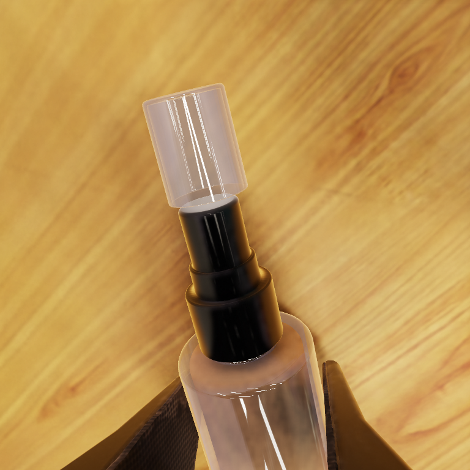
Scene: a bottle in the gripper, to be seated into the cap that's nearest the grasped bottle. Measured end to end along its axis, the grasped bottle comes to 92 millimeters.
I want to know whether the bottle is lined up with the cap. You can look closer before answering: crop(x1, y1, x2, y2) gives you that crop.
crop(80, 80, 360, 360)
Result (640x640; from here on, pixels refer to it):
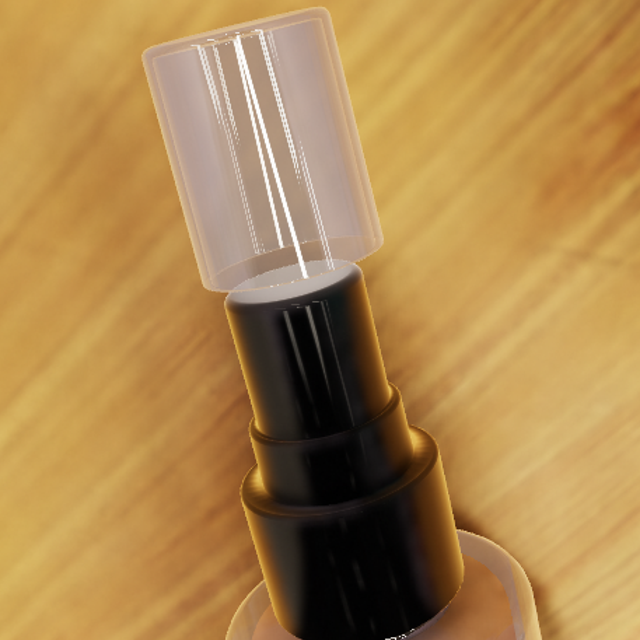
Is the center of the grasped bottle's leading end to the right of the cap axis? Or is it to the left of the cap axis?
Left
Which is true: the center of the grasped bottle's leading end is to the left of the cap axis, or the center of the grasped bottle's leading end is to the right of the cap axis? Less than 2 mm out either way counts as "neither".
neither
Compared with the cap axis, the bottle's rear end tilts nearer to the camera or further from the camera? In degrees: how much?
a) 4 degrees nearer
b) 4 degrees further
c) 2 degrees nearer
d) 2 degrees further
d
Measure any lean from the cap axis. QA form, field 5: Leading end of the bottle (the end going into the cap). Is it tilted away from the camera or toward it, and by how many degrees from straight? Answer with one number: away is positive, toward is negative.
-2°
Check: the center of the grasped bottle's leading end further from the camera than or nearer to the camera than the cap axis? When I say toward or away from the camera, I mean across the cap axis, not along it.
Nearer
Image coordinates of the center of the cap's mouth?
(293, 261)
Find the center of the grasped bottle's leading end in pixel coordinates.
(291, 280)
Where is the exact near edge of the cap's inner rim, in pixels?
(298, 279)
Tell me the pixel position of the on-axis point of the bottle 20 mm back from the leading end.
(334, 451)
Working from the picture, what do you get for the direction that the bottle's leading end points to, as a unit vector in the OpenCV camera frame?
[-0.22, -0.92, -0.33]
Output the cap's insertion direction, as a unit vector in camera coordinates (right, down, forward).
[-0.22, -0.93, -0.30]
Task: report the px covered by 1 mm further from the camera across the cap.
1.9
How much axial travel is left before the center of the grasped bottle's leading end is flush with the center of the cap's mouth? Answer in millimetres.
1.4 mm
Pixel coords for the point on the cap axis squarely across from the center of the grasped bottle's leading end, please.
(296, 275)
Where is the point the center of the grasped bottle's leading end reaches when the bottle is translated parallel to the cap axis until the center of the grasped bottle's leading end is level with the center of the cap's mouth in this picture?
(288, 267)
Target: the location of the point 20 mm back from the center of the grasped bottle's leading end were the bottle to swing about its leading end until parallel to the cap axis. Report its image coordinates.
(335, 453)
